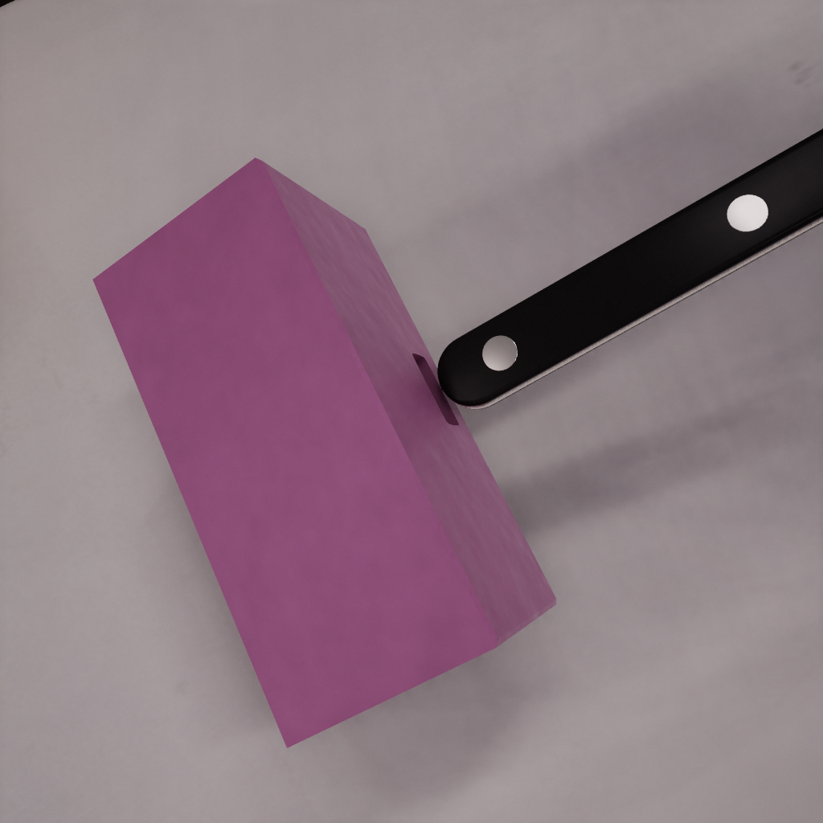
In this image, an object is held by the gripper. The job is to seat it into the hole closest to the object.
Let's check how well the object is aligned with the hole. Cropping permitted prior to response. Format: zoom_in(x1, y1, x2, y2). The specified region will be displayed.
zoom_in(340, 150, 670, 480)
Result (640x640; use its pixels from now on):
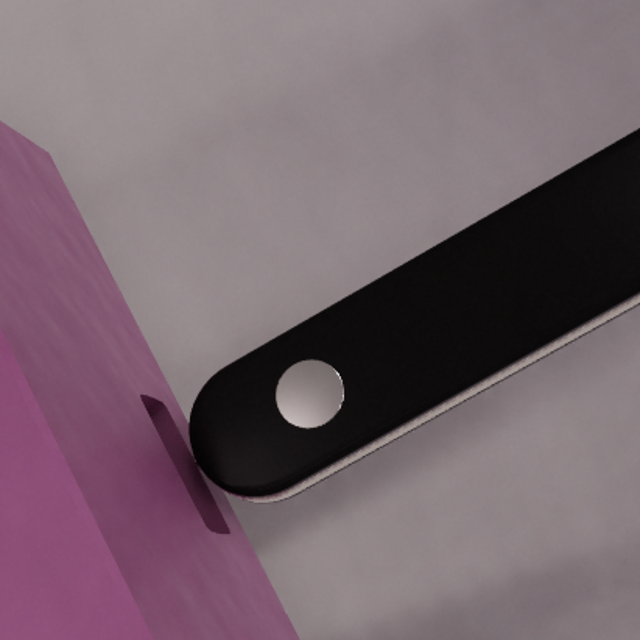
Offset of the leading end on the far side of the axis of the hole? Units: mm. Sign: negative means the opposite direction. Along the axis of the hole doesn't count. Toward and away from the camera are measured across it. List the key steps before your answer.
Leading end at [200, 465], hole at [185, 464]
Gap along the axis ≈ 0.8 mm
Pushed straight in, it lands at [193, 469]
Its miss has a component of 4.1 px away from the camera
Scale that way ≈ 2.63 px/mm
Offset = 4.1 / 2.63 = 1.6 mm
Answer: 1.6
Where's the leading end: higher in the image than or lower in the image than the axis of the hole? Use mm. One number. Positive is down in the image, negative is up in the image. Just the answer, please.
0.8
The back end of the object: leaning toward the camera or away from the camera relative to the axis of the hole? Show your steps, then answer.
If it were straight, the object would be seen about 76° from end-on
It's seen about 79° from end-on
Its back end leans 79 - 76 = 3° away from the camera, so its leading end points toward the camera
Answer: Away
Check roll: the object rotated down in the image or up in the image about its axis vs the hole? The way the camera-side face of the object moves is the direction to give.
Up
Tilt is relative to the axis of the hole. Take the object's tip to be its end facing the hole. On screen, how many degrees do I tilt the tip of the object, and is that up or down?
2°, down
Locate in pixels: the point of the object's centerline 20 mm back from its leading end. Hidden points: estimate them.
[389, 359]
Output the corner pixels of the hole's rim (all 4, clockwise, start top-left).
[136, 391], [164, 402], [233, 536], [208, 531]
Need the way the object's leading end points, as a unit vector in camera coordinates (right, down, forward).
[-0.85, 0.48, 0.23]
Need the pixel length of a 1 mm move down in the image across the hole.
10.7
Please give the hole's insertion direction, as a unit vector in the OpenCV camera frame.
[-0.82, 0.49, 0.28]
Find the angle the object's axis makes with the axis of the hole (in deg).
4
